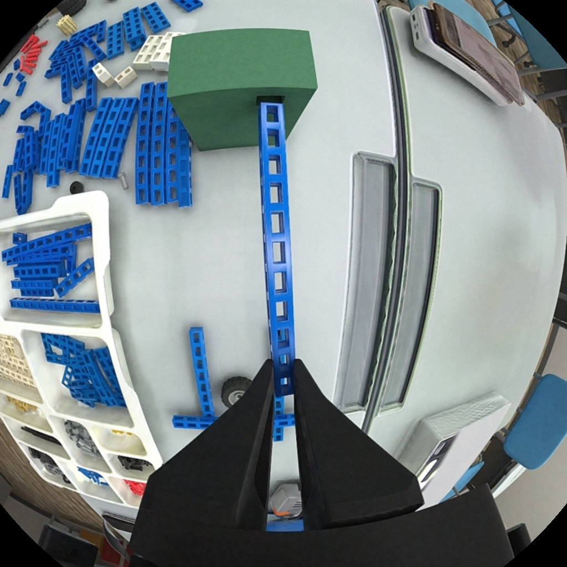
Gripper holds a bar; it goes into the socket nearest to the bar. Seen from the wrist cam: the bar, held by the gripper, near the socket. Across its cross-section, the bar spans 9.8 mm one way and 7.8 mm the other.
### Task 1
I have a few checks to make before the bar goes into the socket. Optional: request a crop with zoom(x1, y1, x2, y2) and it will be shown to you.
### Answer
zoom(220, 60, 320, 160)
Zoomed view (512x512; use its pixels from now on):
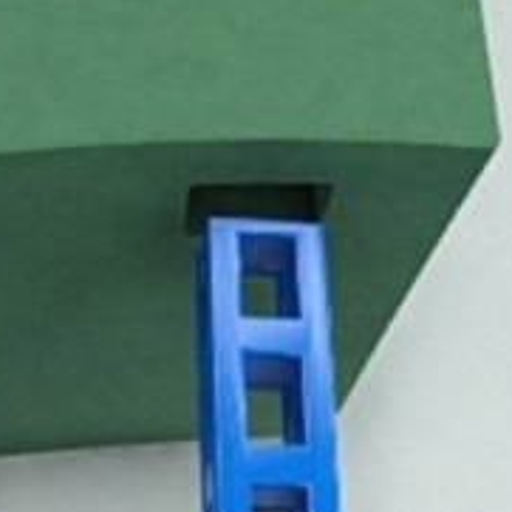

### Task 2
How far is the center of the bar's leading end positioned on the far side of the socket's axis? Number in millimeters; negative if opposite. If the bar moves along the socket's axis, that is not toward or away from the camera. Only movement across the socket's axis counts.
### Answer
-1

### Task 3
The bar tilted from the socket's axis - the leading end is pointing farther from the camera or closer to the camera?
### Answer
farther

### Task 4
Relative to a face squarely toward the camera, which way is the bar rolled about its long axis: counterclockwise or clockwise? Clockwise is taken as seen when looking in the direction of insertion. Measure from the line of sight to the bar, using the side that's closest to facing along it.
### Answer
clockwise

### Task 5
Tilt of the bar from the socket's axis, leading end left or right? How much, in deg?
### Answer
right, 1.5°

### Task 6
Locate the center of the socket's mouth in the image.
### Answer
[256, 209]

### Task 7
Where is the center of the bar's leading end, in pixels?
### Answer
[257, 240]

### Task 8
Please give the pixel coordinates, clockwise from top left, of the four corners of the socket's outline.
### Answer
[189, 184], [336, 183], [316, 234], [181, 236]

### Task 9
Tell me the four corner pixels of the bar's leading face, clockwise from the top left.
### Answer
[206, 214], [325, 221], [304, 264], [192, 259]

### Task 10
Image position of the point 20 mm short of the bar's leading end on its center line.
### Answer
[266, 444]

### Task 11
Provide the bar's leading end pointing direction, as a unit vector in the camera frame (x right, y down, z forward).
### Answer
[-0.05, -0.98, -0.17]

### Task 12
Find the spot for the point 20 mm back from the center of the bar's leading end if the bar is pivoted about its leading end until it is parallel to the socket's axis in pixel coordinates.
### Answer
[273, 451]

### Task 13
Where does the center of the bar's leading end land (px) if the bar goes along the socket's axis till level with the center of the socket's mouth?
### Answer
[254, 202]
